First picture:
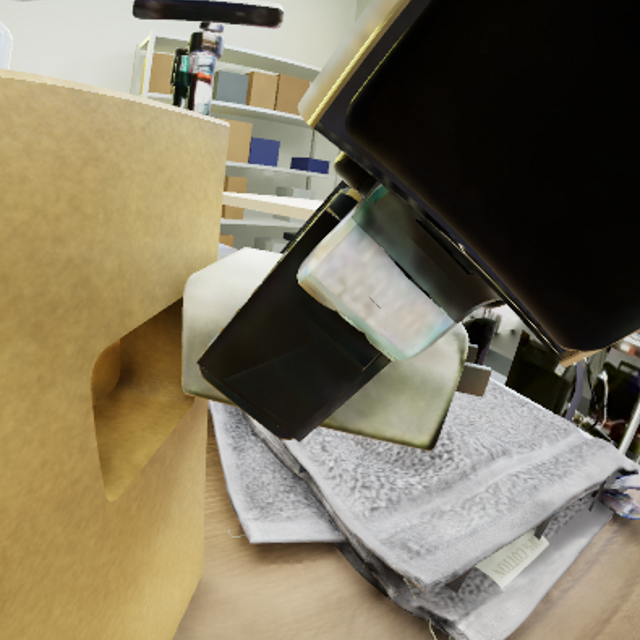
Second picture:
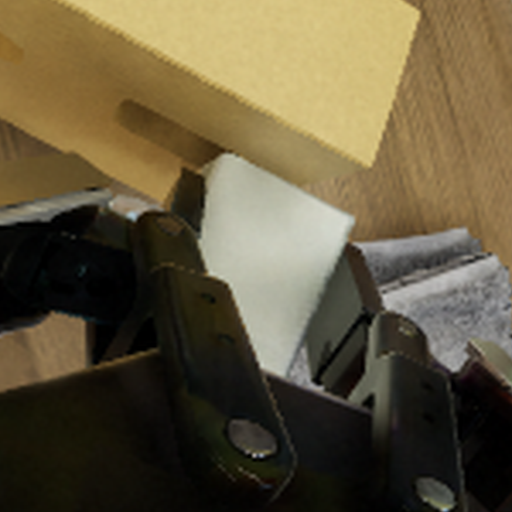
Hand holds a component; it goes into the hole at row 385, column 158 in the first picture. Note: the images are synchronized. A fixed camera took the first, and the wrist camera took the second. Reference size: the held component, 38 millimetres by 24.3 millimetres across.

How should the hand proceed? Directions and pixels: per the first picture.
Move the component 15 mm toward the bottom of the picture and 21 mm toward the viewer. Then push it straight in.
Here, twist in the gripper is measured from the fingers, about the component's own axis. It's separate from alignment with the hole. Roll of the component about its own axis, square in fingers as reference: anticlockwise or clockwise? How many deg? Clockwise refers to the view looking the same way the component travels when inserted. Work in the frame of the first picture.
7.2° clockwise
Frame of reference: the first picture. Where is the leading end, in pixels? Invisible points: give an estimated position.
(210, 313)
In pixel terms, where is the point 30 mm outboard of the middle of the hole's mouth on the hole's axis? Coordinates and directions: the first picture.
(335, 423)
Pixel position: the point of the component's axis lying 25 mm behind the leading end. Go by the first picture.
(327, 337)
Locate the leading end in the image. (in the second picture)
(278, 187)
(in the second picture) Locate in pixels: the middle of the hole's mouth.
(185, 145)
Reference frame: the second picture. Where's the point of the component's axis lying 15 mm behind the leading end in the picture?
(256, 241)
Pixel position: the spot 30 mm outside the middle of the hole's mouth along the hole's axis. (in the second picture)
(136, 253)
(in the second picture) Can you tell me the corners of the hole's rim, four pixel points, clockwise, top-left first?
(126, 96), (273, 173), (235, 186), (107, 119)
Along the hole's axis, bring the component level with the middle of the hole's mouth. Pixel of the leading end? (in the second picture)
(278, 186)
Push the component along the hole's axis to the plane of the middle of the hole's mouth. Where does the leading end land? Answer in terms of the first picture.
(210, 313)
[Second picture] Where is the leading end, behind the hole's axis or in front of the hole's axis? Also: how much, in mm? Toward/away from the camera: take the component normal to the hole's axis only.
2 mm behind
